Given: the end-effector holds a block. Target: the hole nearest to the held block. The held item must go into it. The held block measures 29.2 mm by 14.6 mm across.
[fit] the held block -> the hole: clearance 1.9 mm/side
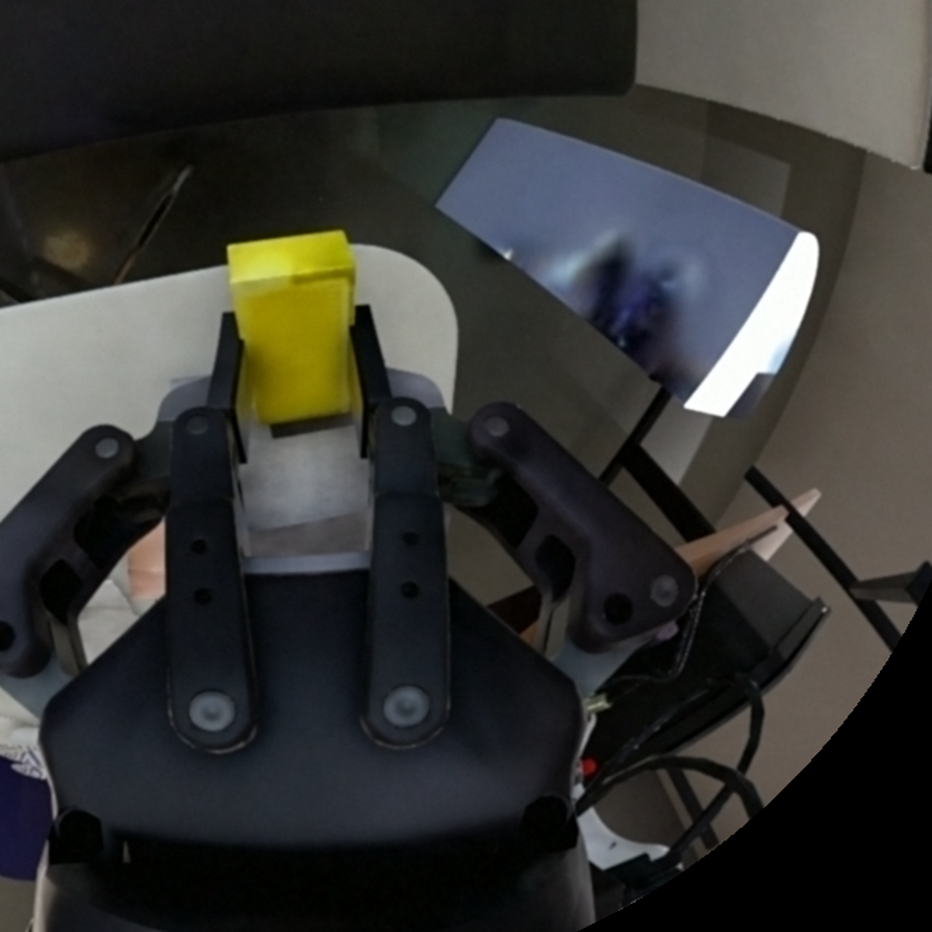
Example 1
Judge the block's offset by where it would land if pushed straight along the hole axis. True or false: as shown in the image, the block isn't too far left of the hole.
False
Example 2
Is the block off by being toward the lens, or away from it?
Away from the lens, 1.4 mm.
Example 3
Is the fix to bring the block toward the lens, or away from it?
Toward the lens, 1.4 mm.
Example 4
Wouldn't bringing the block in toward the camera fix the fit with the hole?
Yes
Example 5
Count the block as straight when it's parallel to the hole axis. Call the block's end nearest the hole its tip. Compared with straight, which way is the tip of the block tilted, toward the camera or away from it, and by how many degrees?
Away from the camera, 15°
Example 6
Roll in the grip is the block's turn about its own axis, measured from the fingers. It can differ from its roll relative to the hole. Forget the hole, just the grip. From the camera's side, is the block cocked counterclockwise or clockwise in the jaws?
counterclockwise
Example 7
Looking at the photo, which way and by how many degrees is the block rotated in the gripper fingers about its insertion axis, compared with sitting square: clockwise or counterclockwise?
counterclockwise, 6°
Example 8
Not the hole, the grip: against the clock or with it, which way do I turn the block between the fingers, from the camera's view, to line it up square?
with
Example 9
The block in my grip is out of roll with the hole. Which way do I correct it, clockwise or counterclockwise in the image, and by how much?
Counterclockwise, by 4°.
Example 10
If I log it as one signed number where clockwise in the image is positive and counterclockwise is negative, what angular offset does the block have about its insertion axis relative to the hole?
4°
